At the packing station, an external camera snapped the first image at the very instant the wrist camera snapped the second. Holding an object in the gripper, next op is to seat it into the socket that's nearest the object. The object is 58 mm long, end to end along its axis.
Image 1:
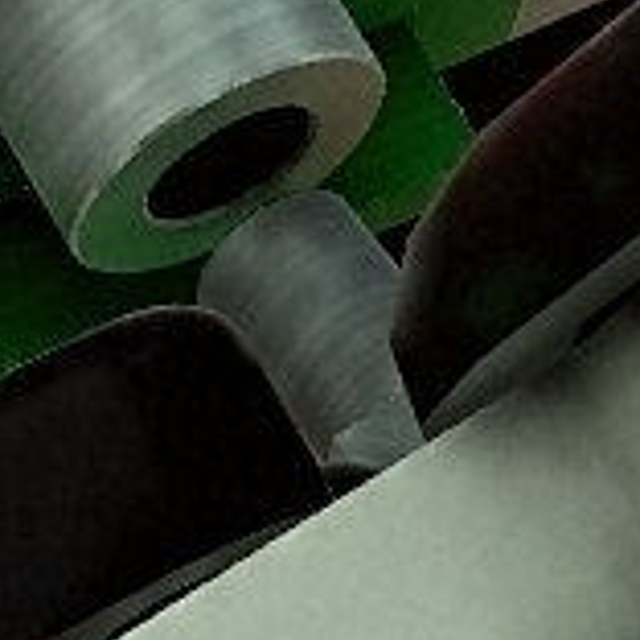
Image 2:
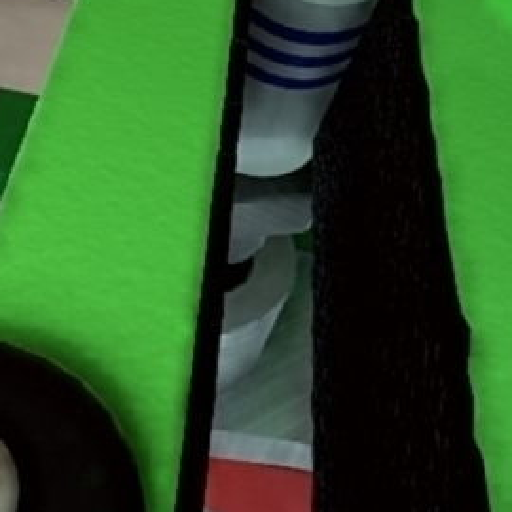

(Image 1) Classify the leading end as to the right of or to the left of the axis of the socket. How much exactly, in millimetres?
0.5 mm left
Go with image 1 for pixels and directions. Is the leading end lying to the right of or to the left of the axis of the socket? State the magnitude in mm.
0.5 mm left
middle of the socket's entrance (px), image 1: [230, 166]
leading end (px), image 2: [223, 220]
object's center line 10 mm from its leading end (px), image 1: [368, 377]
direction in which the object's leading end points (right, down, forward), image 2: [-0.19, 0.55, 0.82]
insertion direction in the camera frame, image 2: [-0.25, 0.71, 0.66]
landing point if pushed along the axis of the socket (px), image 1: [222, 171]
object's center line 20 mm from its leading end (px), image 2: [251, 138]
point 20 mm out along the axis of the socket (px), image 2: [246, 137]
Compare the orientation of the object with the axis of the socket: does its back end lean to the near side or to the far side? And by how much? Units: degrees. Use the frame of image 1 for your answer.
11.4° to the near side
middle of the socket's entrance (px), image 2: [209, 249]
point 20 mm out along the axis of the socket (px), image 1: [405, 463]
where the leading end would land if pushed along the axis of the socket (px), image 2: [214, 248]
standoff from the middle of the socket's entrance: 5.6 mm
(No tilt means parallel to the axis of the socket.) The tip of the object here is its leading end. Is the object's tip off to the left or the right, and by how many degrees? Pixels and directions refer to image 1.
The left, 6.5°
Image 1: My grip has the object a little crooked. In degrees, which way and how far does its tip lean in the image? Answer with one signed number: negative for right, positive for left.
6.5°
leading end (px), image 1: [270, 252]
